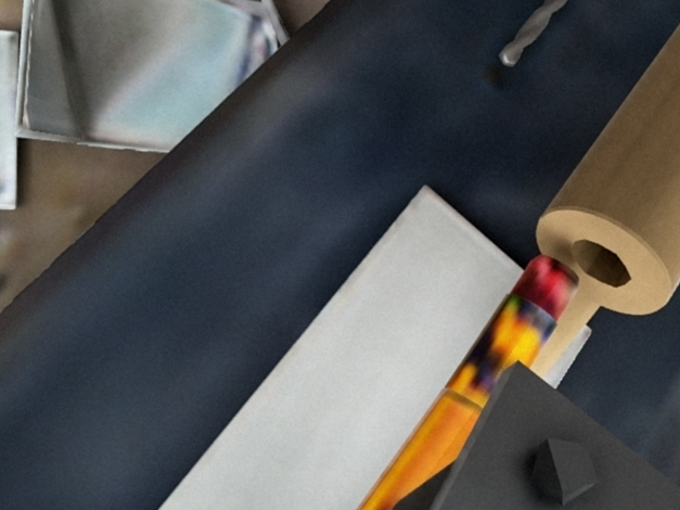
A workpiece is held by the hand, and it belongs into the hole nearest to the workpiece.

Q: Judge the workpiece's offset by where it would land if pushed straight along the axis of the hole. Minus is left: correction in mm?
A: 4 mm

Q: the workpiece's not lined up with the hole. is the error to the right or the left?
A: to the left

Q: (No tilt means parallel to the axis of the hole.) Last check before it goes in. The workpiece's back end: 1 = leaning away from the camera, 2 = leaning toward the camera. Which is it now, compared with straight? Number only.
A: 1

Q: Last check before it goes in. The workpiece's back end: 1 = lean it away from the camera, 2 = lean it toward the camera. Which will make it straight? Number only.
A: 2

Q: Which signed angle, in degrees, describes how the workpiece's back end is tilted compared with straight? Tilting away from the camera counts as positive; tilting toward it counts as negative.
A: +13°

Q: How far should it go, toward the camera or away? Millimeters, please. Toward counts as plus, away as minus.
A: +2 mm

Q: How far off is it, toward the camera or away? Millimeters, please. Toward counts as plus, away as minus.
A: -2 mm

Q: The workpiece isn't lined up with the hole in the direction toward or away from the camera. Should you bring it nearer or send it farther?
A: Nearer
